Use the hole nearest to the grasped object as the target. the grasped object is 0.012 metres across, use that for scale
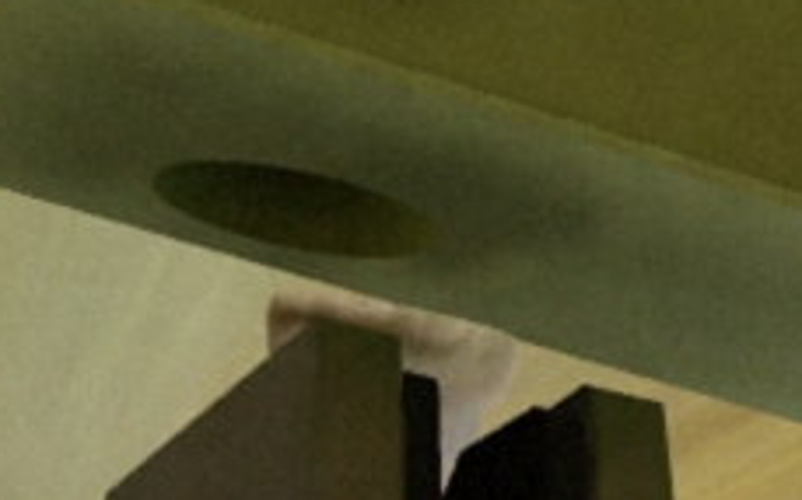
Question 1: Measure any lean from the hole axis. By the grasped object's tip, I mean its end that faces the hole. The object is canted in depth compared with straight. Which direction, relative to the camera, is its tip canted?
Toward the camera
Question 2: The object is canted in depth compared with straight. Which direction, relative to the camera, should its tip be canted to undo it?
Away from the camera
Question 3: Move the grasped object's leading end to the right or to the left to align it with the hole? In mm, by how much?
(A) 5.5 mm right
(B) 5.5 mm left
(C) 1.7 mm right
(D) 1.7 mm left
B
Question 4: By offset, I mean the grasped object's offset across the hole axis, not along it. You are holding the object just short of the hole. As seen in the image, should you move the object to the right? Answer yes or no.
No
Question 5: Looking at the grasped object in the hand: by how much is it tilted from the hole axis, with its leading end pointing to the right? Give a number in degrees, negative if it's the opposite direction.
-1
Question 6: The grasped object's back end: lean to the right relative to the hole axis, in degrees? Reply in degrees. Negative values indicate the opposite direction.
1
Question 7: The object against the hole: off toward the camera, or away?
away
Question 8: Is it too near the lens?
No
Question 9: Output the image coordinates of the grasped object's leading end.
[394, 319]
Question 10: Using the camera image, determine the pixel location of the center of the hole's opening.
[295, 211]
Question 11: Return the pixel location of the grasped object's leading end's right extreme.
[521, 343]
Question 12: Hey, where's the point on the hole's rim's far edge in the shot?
[291, 248]
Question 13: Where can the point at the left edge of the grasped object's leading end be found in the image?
[268, 295]
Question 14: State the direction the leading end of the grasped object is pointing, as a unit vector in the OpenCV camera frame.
[0.19, -0.94, 0.28]
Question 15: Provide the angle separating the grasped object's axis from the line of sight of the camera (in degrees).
84°
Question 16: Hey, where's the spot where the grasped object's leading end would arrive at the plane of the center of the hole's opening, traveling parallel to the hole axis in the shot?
[407, 248]
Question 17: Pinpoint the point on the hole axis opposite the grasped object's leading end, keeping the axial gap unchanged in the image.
[281, 283]
